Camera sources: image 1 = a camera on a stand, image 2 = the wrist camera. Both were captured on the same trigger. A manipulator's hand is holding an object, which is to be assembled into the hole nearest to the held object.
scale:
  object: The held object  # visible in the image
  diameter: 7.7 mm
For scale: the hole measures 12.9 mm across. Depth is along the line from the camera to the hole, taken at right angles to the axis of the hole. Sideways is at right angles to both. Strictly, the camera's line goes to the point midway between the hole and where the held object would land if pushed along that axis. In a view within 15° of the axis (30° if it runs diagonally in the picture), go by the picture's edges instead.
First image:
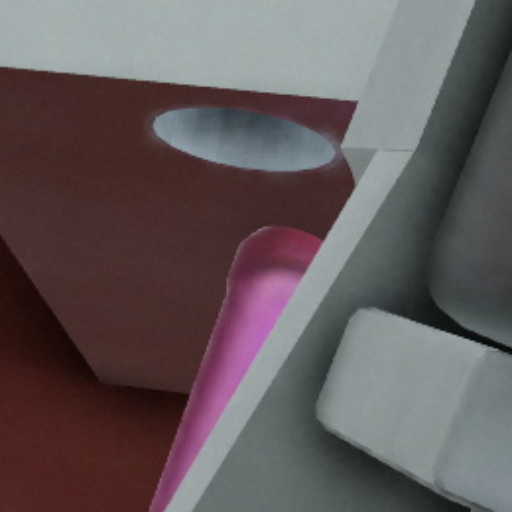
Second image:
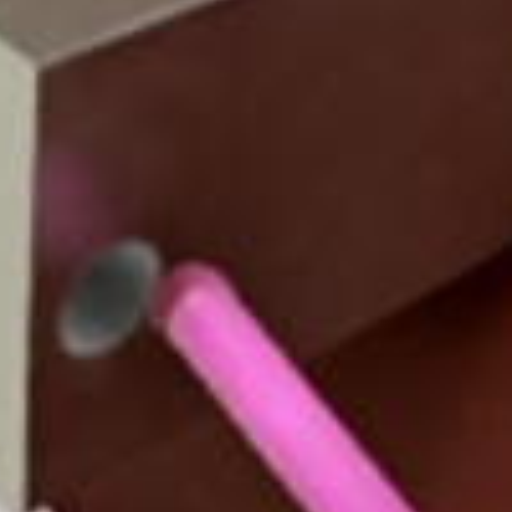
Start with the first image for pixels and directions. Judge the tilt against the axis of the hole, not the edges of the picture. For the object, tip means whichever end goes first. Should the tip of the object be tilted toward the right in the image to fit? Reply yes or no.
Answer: no
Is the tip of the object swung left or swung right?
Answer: It's swung right.
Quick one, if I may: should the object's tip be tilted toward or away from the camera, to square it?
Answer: Toward
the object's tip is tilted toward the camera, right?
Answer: no
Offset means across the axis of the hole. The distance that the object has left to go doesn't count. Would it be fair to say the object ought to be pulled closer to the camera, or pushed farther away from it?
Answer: pulled
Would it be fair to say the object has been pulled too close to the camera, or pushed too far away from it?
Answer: pushed
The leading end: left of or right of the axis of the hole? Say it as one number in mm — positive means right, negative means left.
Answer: +4.9
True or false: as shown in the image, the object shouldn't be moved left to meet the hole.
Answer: False
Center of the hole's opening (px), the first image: [243, 139]
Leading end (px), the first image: [297, 247]
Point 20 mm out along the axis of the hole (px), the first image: [200, 412]
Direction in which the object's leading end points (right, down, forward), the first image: [0.36, -0.82, 0.45]
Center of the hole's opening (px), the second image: [110, 299]
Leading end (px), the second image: [178, 287]
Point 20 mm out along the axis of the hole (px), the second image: [247, 405]
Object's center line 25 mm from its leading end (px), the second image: [323, 467]
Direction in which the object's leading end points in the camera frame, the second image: [-0.59, -0.67, 0.46]
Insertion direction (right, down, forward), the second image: [-0.72, -0.51, 0.47]
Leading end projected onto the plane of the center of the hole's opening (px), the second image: [134, 254]
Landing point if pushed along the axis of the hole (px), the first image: [310, 159]
